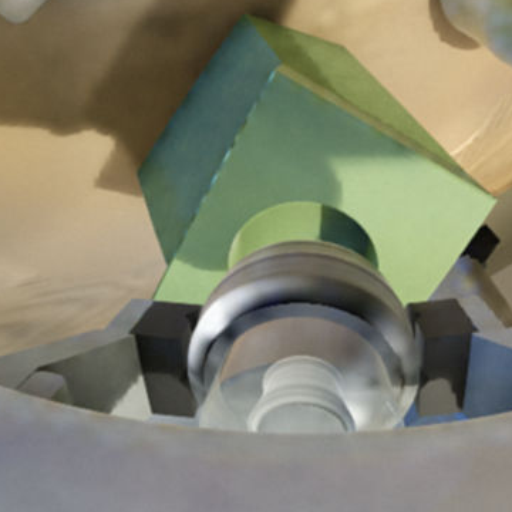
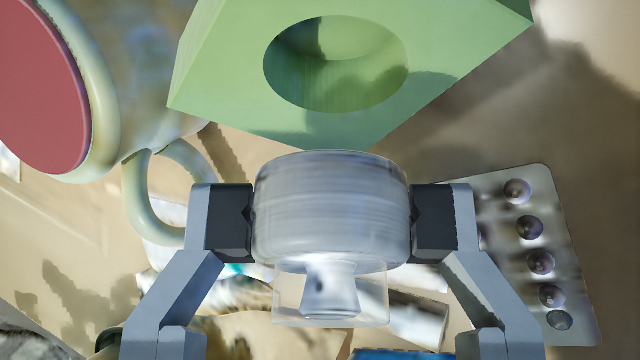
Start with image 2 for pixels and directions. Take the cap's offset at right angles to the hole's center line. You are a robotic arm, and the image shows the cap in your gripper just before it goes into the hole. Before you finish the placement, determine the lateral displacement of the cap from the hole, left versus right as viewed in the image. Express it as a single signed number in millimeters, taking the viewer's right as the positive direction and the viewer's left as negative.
-1 mm

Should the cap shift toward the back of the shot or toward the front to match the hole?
Toward the front

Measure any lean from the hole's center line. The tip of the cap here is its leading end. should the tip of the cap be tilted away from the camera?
yes

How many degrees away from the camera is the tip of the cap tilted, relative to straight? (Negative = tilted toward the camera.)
-7°
